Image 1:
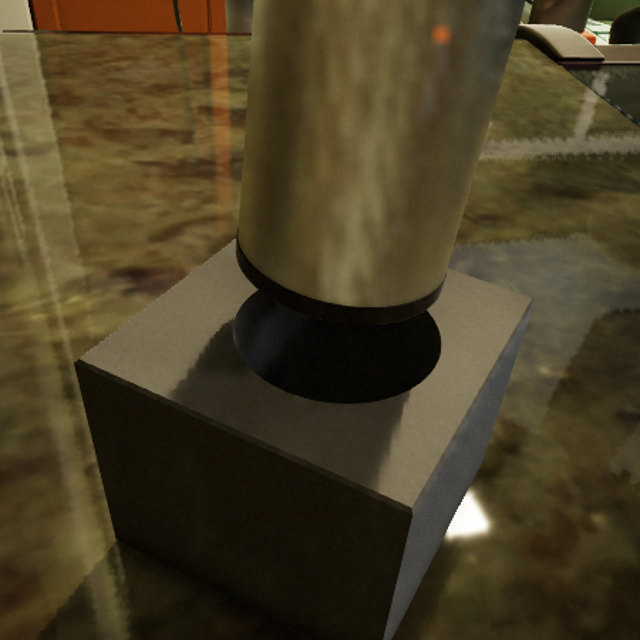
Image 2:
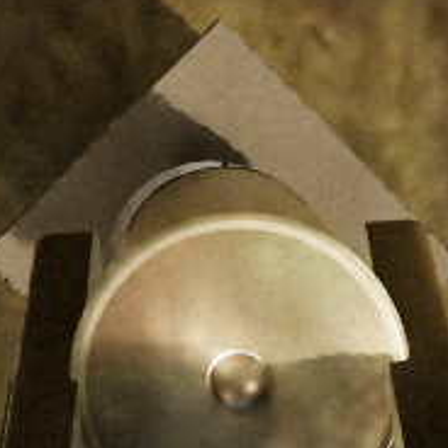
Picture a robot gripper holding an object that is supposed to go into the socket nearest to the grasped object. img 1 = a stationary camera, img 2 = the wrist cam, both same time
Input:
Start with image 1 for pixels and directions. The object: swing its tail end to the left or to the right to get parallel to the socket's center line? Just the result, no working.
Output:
left
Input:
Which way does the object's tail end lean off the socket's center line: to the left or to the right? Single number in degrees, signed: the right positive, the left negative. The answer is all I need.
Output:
4
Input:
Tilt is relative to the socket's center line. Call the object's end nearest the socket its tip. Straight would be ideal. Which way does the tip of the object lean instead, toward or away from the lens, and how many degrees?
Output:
Toward the lens, 2°
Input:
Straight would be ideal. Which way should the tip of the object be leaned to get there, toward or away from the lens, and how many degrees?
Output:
Away from the lens, 2°
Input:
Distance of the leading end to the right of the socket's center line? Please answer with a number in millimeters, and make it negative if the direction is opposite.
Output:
-1
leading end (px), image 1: (341, 263)
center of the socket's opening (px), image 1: (339, 331)
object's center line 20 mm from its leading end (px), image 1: (364, 131)
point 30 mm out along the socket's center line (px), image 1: (356, 148)
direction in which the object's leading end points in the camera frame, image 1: [-0.20, 0.72, 0.66]
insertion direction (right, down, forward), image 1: [-0.12, 0.71, 0.69]
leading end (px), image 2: (224, 270)
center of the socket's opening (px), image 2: (210, 266)
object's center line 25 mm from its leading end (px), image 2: (227, 293)
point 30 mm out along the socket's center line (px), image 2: (210, 274)
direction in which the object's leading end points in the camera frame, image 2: [0.02, -0.14, 0.99]
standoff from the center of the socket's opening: 11 mm
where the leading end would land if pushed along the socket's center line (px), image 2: (223, 267)
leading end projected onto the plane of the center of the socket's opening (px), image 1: (336, 323)
